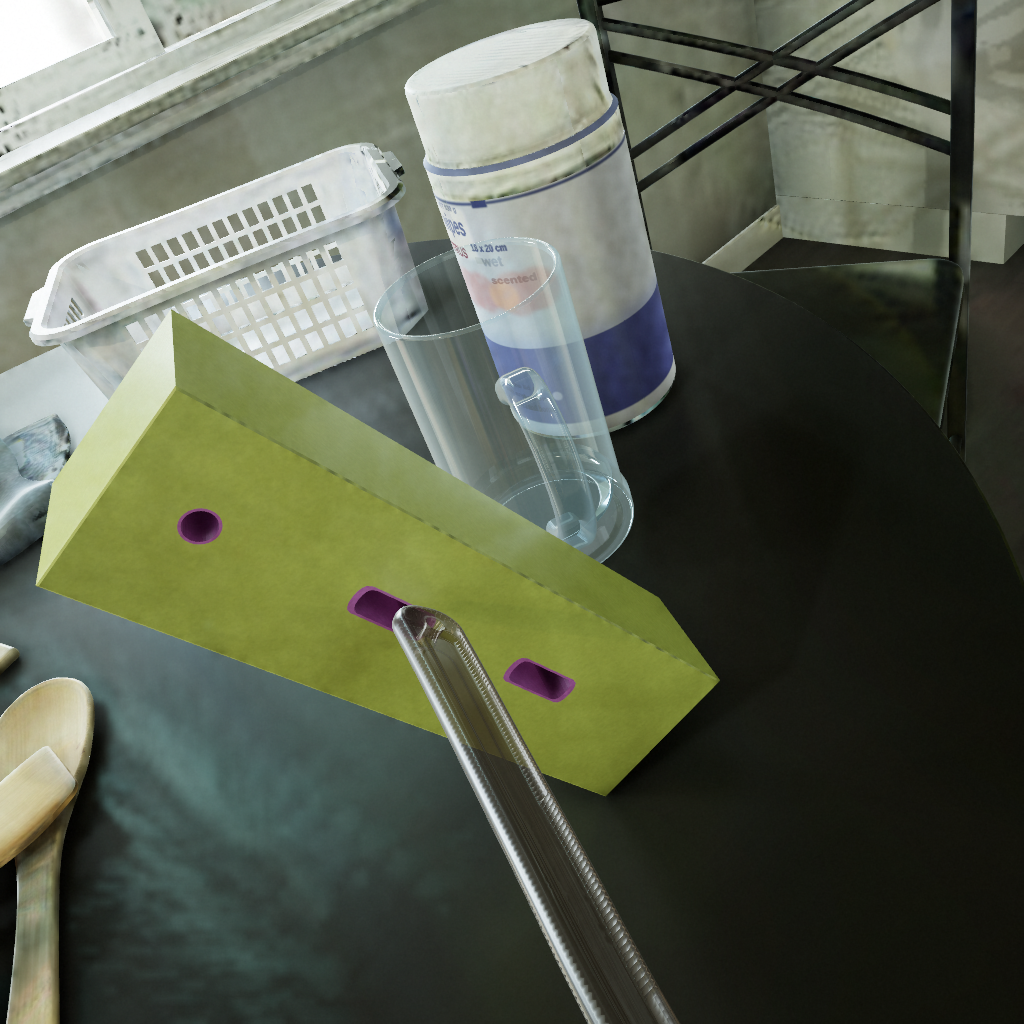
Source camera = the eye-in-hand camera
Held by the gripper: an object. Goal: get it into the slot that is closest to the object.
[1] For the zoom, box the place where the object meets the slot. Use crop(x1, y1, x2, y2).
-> crop(300, 530, 600, 830)
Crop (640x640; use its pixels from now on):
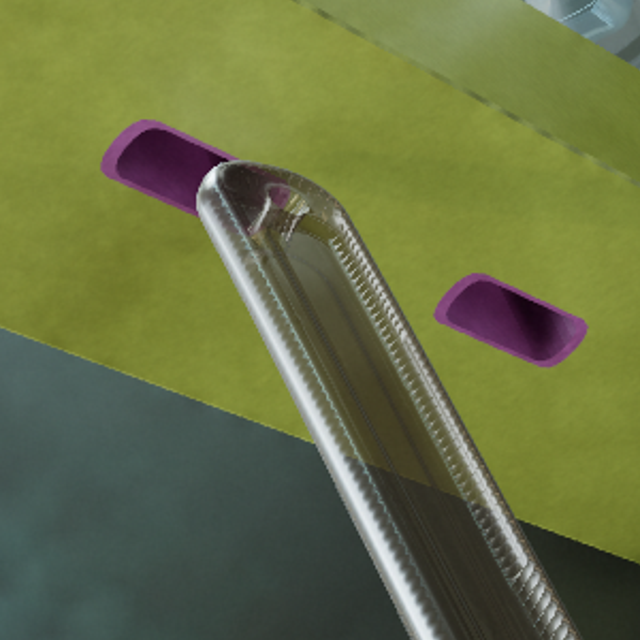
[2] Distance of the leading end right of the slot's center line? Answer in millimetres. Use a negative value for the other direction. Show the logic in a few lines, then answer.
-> Leading end at (253, 176), slot at (198, 179)
Gap along the axis ≈ 4.5 mm
Pushed straight in, it lands at (246, 157)
Its miss has a component of 52.6 px right
Scale that way ≈ 7.01 px/mm
Offset = 52.6 / 7.01 = 7.5 mm
Answer: +7.5
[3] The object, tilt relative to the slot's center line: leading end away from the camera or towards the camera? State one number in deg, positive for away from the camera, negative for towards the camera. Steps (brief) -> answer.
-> Leading end at (253, 176)
50 mm back along its center line: (377, 411)
If it were straight, that would be at (350, 428)
The difference has a component of 4.6 px towards the camera
At about 5.49 px/mm, that's 4.6 / 5.49 = 0.8 mm
Its rear end leans asin(0.8 / 50) = 1° that way, so its leading end points away from the camera
Answer: +1
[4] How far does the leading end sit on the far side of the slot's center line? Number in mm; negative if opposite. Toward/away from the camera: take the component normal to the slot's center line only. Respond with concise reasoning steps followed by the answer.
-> Leading end at (253, 176), slot at (198, 179)
Gap along the axis ≈ 4.5 mm
Pushed straight in, it lands at (246, 157)
Its miss has a component of 3.8 px towards the camera
Scale that way ≈ 5.27 px/mm
Offset = 3.8 / 5.27 = 0.7 mm
Answer: -0.7
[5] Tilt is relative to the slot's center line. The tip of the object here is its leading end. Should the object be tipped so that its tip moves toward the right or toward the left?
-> Its tip should move toward the right.
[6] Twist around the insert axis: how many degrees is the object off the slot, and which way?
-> 12°, counterclockwise
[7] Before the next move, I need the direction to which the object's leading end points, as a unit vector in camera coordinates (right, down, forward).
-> [-0.38, -0.49, 0.78]
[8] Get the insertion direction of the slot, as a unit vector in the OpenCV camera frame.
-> [-0.32, -0.53, 0.79]
